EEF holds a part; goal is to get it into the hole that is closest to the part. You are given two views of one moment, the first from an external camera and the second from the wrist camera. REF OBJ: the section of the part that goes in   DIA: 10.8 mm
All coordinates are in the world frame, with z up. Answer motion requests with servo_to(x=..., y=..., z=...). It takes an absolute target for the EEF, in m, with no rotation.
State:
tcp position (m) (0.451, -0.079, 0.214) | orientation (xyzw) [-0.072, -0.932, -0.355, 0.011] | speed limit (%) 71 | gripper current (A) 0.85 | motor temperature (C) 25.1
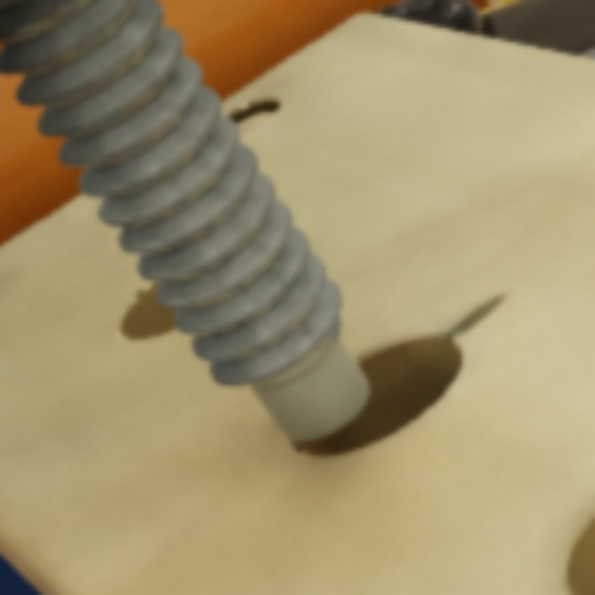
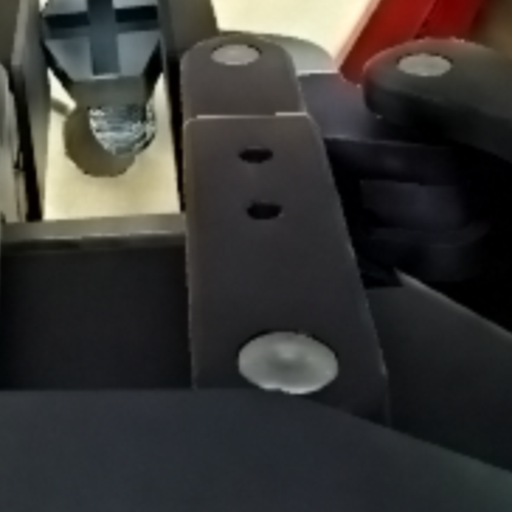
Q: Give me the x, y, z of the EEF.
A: (0.451, -0.079, 0.214)

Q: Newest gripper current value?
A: 0.85 A

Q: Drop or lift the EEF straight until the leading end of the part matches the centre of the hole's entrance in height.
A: servo_to(x=0.451, y=-0.079, z=0.212)
